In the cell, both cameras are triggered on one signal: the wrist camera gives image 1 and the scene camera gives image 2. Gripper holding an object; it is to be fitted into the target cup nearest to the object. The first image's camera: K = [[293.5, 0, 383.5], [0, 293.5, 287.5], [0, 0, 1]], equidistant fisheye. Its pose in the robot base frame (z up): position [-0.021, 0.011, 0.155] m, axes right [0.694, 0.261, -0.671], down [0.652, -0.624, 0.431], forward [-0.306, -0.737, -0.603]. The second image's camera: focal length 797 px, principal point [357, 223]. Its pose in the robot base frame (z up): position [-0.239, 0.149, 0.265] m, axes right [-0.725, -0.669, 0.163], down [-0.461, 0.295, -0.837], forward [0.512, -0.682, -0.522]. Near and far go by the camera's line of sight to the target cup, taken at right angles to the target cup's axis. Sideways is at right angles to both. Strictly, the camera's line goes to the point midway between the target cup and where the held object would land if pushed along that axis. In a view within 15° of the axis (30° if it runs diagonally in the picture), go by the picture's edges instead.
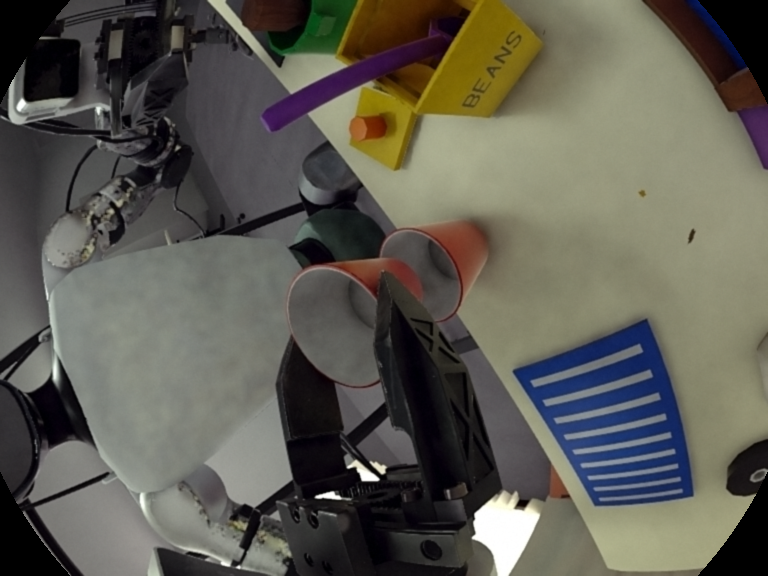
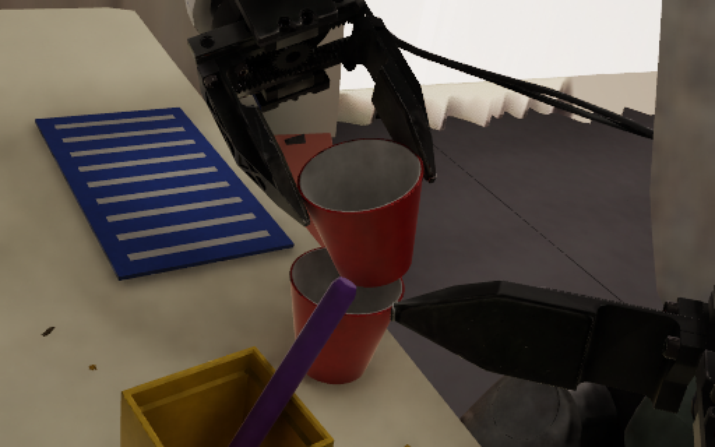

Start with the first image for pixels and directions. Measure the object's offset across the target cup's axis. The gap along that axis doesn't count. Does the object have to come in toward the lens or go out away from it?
in
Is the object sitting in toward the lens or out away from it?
out
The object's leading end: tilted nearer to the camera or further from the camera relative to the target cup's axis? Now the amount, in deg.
18° further
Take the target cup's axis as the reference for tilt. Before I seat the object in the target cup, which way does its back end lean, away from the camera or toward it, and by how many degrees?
Toward the camera, by 18 degrees.
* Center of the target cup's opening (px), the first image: [417, 277]
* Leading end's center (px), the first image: [391, 290]
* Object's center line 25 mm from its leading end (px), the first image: [367, 307]
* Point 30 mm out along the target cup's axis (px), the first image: [377, 305]
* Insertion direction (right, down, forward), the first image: [0.67, -0.43, 0.60]
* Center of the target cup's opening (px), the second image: [347, 278]
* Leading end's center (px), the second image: [374, 261]
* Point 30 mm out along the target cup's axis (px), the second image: [358, 224]
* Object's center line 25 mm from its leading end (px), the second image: [367, 219]
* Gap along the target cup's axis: 9.6 mm
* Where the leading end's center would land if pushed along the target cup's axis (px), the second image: [370, 277]
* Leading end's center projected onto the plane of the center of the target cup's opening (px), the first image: [403, 282]
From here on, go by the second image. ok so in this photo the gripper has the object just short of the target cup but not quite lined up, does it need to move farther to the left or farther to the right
farther to the left
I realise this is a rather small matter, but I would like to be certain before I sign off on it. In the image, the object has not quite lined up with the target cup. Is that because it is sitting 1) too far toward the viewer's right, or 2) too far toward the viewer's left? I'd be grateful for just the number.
1
